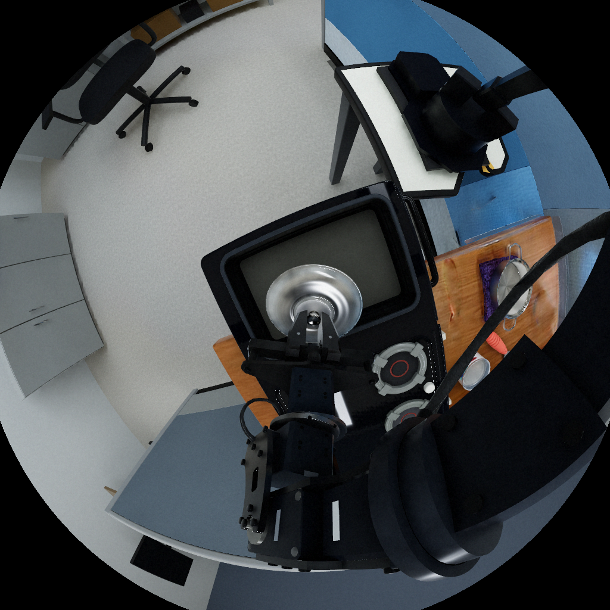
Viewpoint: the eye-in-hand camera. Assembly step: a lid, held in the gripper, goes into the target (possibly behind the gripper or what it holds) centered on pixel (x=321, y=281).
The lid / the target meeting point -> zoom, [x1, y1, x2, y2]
[160, 90, 490, 420]
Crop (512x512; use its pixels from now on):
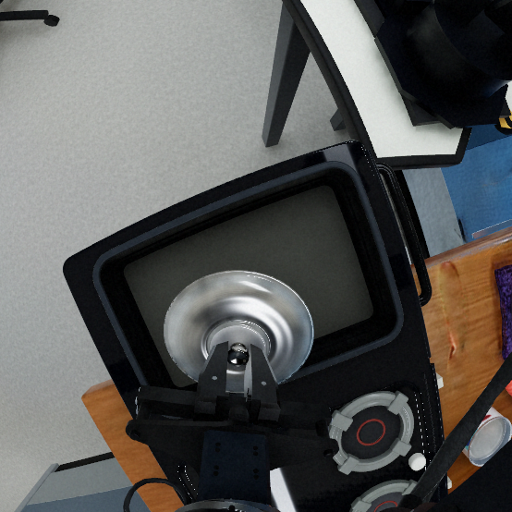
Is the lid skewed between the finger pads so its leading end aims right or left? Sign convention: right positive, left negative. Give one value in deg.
0
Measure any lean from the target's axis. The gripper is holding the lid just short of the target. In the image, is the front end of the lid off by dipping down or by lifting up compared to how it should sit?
up
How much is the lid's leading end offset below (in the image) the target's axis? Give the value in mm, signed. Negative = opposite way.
19.1
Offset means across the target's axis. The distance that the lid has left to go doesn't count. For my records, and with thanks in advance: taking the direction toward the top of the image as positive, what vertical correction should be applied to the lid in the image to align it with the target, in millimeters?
+19.1 mm
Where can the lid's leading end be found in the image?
[238, 338]
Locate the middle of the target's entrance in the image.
[250, 296]
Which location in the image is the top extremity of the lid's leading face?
[238, 269]
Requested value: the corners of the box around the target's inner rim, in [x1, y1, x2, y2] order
[91, 161, 402, 418]
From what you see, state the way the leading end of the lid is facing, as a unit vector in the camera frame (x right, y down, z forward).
[0.05, -0.58, 0.81]
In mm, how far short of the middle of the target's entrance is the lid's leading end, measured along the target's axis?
Can't tell exactly when looking along the axis: roughly 34 to 61 mm. A side view would settle it.
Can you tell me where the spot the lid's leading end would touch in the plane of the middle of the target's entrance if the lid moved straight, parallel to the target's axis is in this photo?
[239, 321]
